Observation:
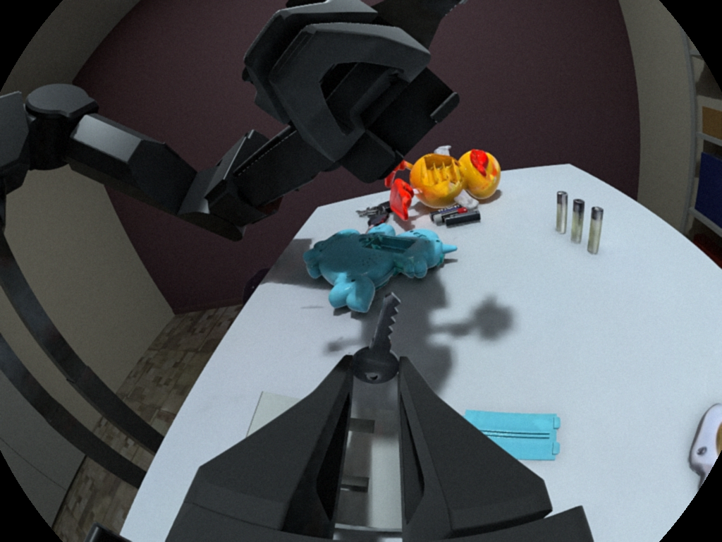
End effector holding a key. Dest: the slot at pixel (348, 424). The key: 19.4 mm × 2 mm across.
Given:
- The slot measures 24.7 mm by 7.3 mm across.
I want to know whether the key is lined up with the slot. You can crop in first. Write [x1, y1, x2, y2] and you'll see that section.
[240, 250, 470, 480]
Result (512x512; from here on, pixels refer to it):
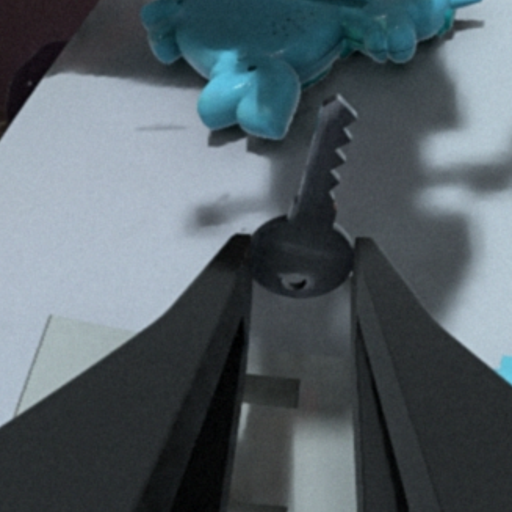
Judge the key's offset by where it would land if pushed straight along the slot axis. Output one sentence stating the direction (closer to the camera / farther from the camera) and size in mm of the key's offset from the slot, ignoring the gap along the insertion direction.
The key is 8.0 mm farther from the camera.
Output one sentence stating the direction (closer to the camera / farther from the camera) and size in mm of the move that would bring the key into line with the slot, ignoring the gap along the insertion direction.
Move it 8.0 mm closer to the camera.
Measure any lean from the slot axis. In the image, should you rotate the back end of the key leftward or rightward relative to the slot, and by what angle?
Leftward, 6°
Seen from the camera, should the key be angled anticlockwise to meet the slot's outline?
No
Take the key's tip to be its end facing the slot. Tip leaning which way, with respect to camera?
Toward the camera.
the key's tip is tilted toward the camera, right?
yes
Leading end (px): (290, 294)
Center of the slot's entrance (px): (242, 387)
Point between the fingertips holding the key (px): (302, 260)
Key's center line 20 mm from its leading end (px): (311, 212)
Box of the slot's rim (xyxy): [183, 365, 300, 408]
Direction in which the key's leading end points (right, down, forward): [-0.16, 0.91, 0.37]
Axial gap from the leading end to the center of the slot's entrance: 29.1 mm
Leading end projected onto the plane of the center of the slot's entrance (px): (281, 359)
